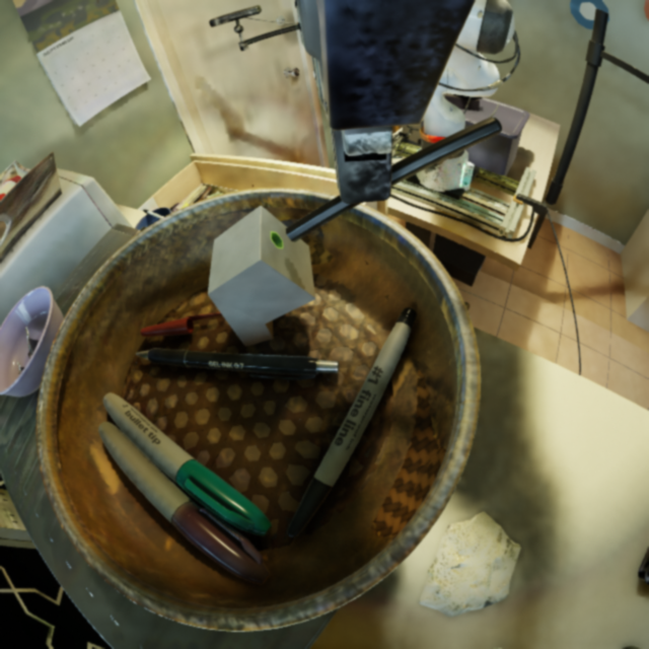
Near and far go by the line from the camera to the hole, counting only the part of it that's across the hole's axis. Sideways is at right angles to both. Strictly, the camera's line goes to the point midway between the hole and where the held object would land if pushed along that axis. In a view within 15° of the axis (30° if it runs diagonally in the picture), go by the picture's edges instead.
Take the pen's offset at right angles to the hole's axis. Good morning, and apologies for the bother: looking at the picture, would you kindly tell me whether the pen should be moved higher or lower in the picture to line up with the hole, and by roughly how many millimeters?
Higher, by 1.5 mm

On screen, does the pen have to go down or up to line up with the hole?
Up
